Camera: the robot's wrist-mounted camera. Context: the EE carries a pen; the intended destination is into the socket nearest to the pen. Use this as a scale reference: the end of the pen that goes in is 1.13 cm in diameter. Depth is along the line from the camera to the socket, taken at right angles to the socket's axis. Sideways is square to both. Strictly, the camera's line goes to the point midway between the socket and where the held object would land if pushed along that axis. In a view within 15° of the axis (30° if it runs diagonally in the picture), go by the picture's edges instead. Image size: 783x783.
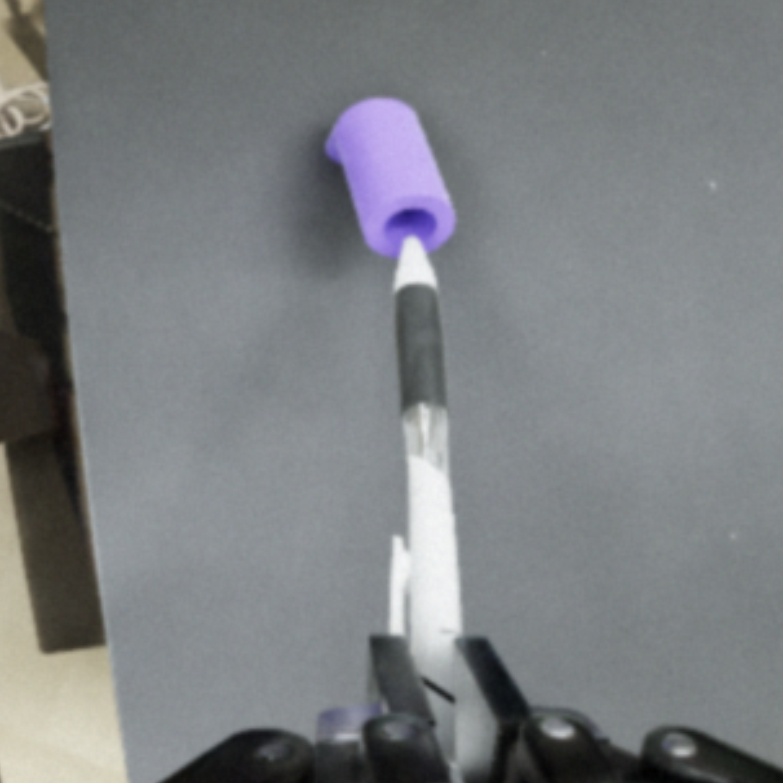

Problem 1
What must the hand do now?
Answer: Tilt the pen's rear end 9° right, pivoting on its leading end. Shift the pen 2.5 mm to the near side. Then push it straight in.
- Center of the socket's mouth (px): (410, 227)
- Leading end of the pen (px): (411, 241)
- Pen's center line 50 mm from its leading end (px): (424, 403)
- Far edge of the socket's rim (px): (415, 244)
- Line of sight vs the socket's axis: 47°
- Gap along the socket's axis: 2.4 mm
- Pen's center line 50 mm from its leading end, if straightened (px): (460, 401)
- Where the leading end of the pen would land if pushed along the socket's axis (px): (409, 234)
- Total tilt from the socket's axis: 9°
